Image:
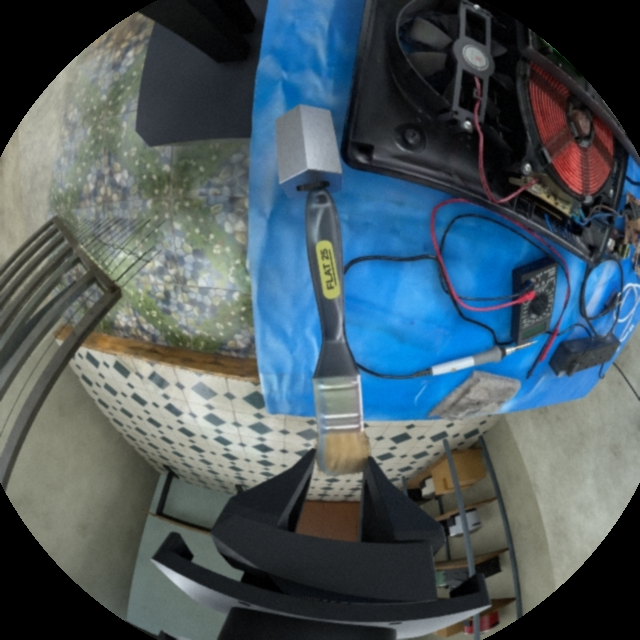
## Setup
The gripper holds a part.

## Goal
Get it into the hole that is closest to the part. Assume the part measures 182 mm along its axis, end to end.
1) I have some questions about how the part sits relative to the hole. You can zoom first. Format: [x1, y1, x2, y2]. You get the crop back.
[250, 180, 390, 320]
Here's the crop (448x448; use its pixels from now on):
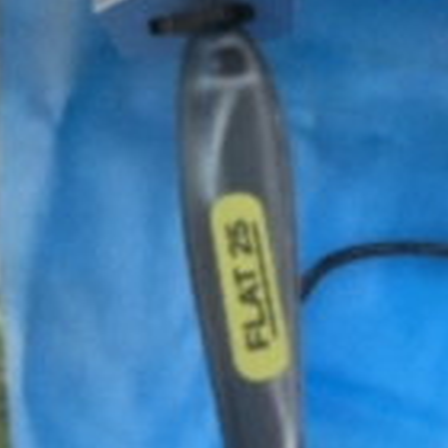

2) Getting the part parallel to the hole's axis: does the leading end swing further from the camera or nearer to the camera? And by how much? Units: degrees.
5 degrees nearer

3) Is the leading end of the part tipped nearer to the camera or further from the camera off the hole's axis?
further

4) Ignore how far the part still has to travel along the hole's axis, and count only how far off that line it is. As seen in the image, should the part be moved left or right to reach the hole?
Left

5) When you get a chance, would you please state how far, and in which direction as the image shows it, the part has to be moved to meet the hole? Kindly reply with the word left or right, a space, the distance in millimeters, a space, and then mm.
left 2.8 mm

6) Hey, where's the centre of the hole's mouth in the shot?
(201, 20)

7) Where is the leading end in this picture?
(215, 21)

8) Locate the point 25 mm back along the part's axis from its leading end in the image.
(228, 131)

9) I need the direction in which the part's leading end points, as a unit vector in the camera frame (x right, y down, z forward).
[-0.10, -0.99, 0.04]

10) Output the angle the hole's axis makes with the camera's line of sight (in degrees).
62

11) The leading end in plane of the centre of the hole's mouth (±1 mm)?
yes

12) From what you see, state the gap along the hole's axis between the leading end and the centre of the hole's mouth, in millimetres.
0.6

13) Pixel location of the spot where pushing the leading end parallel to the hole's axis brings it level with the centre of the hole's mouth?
(215, 18)

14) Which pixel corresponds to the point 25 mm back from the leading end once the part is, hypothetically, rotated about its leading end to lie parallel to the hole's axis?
(230, 135)
